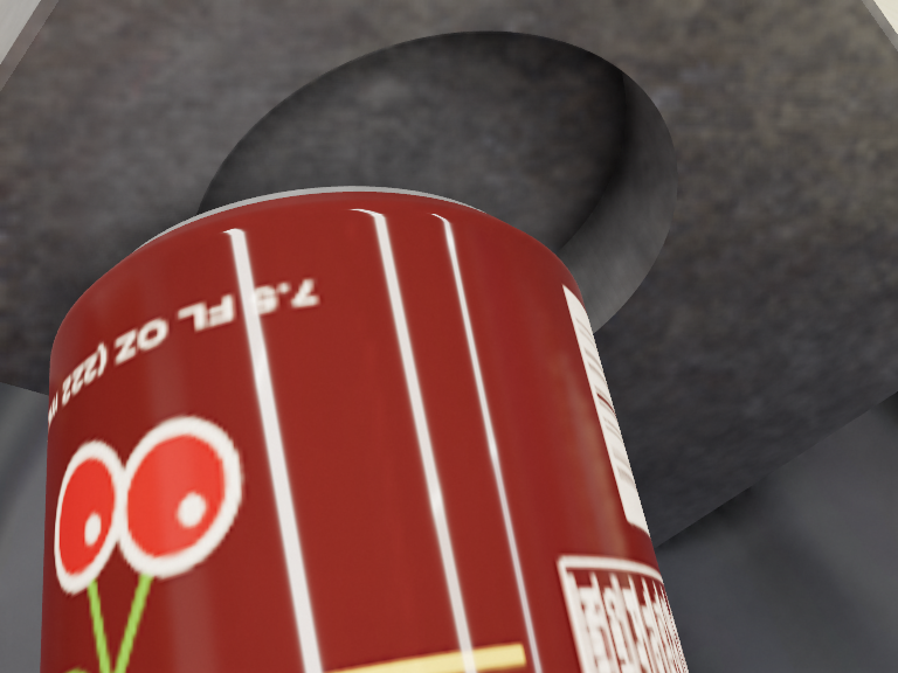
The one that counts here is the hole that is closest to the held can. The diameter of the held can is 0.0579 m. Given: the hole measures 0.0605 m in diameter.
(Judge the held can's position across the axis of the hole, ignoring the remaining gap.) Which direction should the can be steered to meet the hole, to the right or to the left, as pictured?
It should be steered to the right.
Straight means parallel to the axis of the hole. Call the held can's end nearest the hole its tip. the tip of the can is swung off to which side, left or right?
right
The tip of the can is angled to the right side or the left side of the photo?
It is angled to the right side.
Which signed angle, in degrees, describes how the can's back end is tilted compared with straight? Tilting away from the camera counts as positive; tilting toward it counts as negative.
+12°
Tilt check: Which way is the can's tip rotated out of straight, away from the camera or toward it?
The tip is rotated 12° toward the camera.
